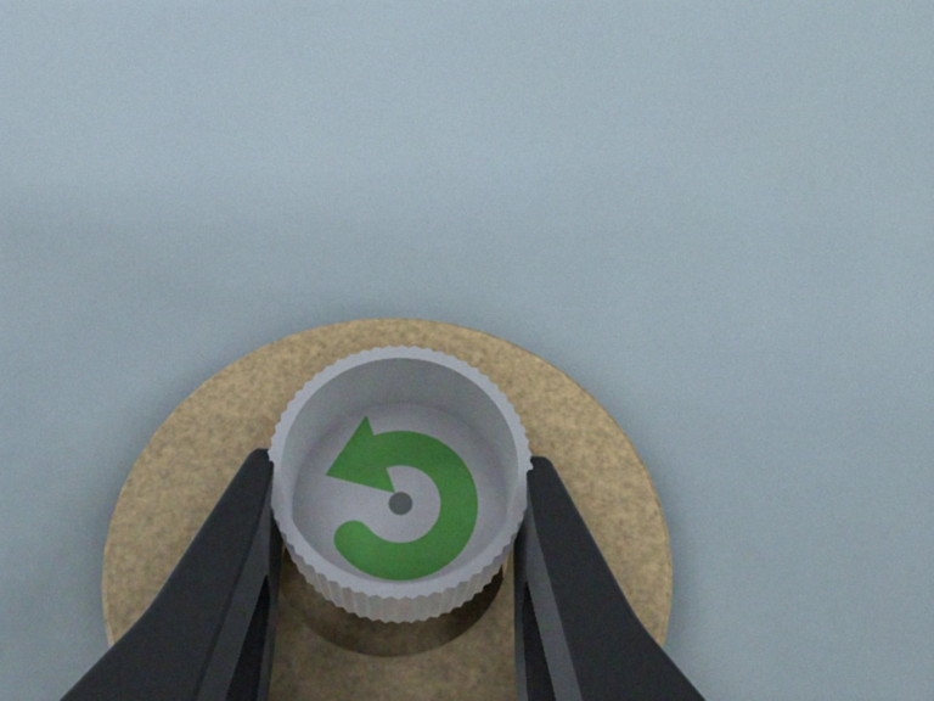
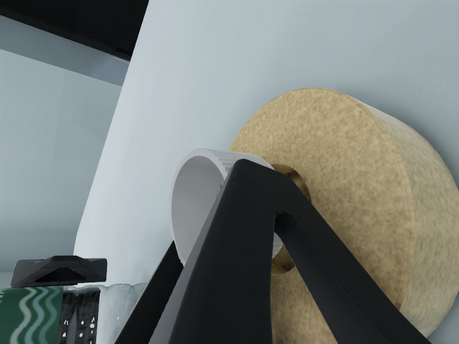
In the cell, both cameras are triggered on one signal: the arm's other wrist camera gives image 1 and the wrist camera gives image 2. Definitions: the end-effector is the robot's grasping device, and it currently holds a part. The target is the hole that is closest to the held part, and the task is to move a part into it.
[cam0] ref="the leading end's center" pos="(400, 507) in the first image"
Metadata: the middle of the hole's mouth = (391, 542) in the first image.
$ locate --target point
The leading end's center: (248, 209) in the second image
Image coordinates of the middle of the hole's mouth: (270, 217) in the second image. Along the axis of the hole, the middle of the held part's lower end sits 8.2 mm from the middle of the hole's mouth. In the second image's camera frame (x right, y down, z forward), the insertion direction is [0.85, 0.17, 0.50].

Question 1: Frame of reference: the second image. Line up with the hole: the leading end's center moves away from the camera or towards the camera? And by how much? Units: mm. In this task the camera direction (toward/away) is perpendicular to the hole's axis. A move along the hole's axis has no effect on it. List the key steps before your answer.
The second image: leading end at (248, 209), hole at (270, 217)
The first image: leading end at (400, 507), hole at (391, 542)
Let g be the gap along the axis, d the offset away from the second image's camera, and s the offset downward in the second image
s ≈ -1.6 mm
In the second image it looks 6.1 mm out along the axis: 0.77 g + 0.64 d + 0.01 s = 6.1
In the first image it looks 1.2 mm across the axis (right is positive): -0.79 d - 0.61 s = 1.2
Solving: g = 8.2 mm, d = -0.3 mm
=> away, 0.3 mm
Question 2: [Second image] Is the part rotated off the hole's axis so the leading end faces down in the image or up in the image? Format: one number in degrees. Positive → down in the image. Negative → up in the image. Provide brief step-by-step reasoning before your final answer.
Leading end at (248, 209)
10 mm back along its center line: (219, 211)
If it were straight, that would be at (218, 205)
The difference has a component of 5.5 px down in the image
At about 3.86 px/mm, that's 5.5 / 3.86 = 1.4 mm
Its back end leans asin(1.4 / 10) = 8° that way, so its leading end points up in the image
=> -8
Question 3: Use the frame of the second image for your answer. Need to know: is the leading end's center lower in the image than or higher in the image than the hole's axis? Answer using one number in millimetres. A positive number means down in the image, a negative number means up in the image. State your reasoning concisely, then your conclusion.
Leading end at (248, 209), hole at (270, 217)
Gap along the axis ≈ 8.2 mm
Pushed straight in, it lands at (271, 211)
Its miss has a component of 5.5 px up in the image
Scale that way ≈ 3.41 px/mm
Offset = 5.5 / 3.41 = 1.6 mm
=> -1.6
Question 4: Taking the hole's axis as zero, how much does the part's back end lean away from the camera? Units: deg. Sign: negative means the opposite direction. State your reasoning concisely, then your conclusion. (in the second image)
If it were straight, the part would be seen about 55° from end-on
It's seen about 49° from end-on
Its back end leans 55 - 49 = 6° towards the camera, so its leading end points away from the camera
=> -6
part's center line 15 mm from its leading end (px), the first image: (400, 471)
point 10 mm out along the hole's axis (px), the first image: (391, 509)
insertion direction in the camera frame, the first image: [-0.05, 0.57, 0.82]
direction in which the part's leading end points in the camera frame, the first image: [-0.05, 0.42, 0.91]
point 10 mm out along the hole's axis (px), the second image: (242, 214)
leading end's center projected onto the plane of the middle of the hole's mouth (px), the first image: (400, 534)
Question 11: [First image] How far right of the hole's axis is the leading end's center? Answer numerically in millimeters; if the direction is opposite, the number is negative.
1.2
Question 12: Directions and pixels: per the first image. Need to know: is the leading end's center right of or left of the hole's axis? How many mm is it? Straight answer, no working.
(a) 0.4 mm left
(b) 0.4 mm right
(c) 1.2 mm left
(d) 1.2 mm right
d
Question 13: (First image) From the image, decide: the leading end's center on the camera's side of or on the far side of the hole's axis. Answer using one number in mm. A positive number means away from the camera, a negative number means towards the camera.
1.1
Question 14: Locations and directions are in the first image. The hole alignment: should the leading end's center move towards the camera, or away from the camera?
towards
